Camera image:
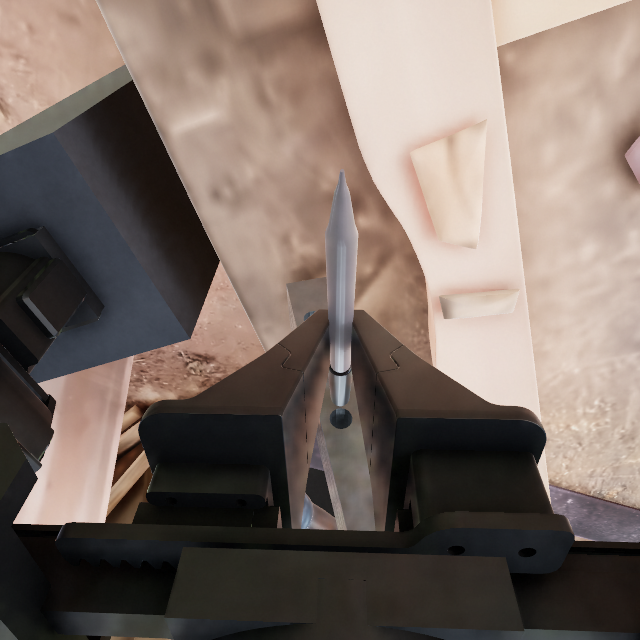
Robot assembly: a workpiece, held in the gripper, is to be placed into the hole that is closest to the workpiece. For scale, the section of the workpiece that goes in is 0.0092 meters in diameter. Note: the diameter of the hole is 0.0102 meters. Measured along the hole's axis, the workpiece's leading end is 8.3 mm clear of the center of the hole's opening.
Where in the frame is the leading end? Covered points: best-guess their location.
(340, 398)

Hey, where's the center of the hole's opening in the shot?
(340, 418)

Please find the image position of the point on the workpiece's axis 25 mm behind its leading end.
(340, 379)

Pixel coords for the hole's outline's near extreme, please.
(340, 429)

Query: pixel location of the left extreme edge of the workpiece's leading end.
(330, 397)

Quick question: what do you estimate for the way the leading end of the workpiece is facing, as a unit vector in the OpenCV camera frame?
[0.03, 0.44, 0.90]

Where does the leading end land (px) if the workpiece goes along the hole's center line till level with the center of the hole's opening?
(339, 407)

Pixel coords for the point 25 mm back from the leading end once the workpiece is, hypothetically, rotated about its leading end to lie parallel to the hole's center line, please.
(341, 367)

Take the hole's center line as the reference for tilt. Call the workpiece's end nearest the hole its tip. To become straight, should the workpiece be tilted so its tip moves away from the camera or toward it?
It should be tilted so its tip moves toward the camera.

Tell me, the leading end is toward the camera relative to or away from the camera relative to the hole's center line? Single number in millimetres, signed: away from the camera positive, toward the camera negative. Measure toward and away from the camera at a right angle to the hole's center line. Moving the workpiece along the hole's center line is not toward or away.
5.7

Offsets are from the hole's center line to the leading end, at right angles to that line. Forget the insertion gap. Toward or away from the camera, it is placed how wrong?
Too far away from the camera
